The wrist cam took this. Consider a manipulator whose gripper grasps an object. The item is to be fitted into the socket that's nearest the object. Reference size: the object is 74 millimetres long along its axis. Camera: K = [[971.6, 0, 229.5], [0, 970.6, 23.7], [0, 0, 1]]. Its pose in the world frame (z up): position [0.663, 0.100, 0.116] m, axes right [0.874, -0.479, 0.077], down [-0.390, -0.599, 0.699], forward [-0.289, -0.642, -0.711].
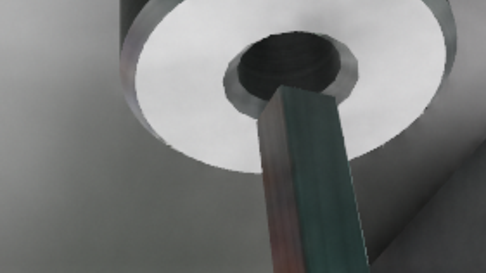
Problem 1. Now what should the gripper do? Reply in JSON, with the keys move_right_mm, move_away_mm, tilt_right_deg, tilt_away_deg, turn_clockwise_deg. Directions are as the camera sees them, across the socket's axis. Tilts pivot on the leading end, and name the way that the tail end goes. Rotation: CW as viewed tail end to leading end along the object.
{"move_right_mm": 0.0, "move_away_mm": 0.2, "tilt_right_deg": 0, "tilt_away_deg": -1, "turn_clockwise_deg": 0}
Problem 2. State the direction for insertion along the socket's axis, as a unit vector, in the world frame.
[0.00, 0.00, -1.00]
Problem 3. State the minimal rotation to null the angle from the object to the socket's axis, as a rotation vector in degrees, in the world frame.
[-1, 1, 0]
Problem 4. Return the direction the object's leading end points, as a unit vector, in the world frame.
[0.01, 0.01, -1.00]
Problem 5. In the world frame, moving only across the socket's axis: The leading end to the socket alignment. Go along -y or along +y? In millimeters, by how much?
-y, 0.2 mm
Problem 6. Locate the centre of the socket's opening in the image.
(290, 79)
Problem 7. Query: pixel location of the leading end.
(295, 107)
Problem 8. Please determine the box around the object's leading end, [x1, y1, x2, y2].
[253, 81, 338, 132]
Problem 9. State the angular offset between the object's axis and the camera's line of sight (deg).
51°
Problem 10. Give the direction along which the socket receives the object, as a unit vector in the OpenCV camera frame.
[-0.08, -0.70, 0.71]
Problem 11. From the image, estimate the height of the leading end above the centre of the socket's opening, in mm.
5.0 mm
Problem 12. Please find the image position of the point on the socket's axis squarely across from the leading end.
(295, 108)
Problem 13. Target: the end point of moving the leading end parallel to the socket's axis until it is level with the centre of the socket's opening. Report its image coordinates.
(290, 78)
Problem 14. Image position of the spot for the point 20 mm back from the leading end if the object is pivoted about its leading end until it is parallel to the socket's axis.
(318, 244)
